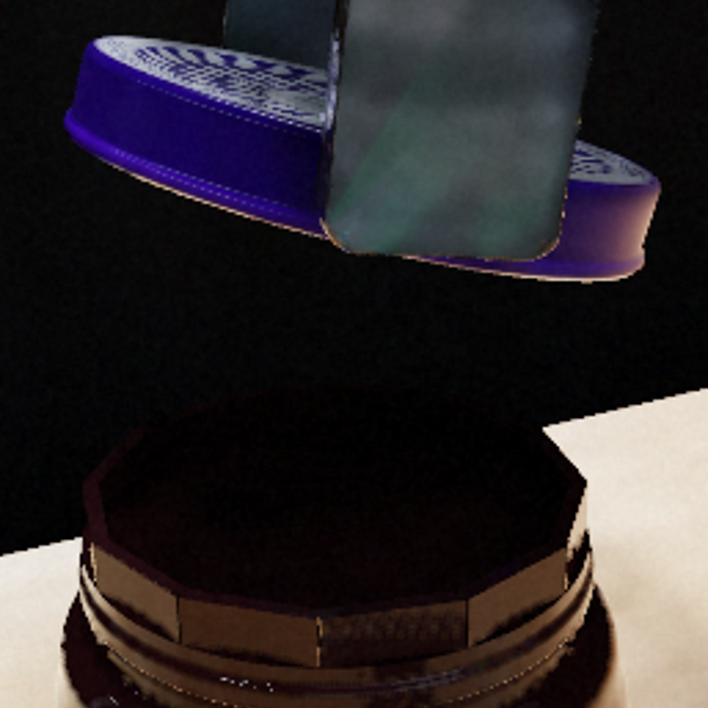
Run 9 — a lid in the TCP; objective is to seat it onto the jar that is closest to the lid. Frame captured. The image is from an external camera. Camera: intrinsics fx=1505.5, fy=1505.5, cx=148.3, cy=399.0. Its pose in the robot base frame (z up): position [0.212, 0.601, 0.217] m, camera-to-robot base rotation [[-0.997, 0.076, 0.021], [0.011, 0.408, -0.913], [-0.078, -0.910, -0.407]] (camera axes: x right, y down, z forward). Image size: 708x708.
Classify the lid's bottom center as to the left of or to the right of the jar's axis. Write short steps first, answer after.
Bottom at [348, 188], jar at [328, 482]
Gap along the axis ≈ 33.9 mm
Pushed straight on, it lands at [355, 456]
Its miss has a component of 27.9 px right
Scale that way ≈ 8.38 px/mm
Offset = 27.9 / 8.38 = 3.3 mm
=> Right
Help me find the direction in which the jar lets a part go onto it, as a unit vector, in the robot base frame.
[0.00, 0.00, -1.00]
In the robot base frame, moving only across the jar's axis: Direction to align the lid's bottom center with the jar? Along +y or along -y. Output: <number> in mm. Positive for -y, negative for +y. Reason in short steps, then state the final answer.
Move right ≈ -3.3 mm, along [-0.99, 0.11, 0.00]
Move to the far side ≈ -6.5 mm, along [-0.11, -0.99, 0.00]
y: -3.3 × 0.11 + -6.5 × -0.99 = 6.1 mm
=> -6.1
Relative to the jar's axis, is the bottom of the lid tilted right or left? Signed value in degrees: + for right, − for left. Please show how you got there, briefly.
Bottom at [348, 188]
10 mm back along its center line: [371, 101]
If it were straight, that would be at [346, 100]
The difference has a component of 25.5 px right
At about 9.15 px/mm, that's 25.5 / 9.15 = 2.8 mm
Its top leans asin(2.8 / 10) = 16° that way, so its bottom points left
=> -16
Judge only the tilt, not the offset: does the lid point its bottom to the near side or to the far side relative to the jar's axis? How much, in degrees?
Near side, 7°
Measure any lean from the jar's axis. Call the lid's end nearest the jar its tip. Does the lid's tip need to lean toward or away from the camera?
It needs to lean away from the camera.
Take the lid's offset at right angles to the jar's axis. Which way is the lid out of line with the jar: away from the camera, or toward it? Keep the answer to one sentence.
It is out of line away from the camera.
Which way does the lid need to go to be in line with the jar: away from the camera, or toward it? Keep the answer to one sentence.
It needs to go toward the camera.
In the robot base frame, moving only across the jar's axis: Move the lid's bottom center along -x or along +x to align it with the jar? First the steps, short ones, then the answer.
Move right ≈ -3.3 mm, along [-0.99, 0.11, 0.00]
Move to the far side ≈ -6.5 mm, along [-0.11, -0.99, 0.00]
x: -3.3 × -0.99 + -6.5 × -0.11 = 4.0 mm
=> +x
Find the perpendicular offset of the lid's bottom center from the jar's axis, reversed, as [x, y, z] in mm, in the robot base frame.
[4.0, 6.1, 0.0]
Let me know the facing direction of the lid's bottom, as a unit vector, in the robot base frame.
[0.29, 0.09, -0.95]
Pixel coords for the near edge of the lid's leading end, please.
[366, 249]
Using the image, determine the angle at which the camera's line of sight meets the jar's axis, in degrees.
62°
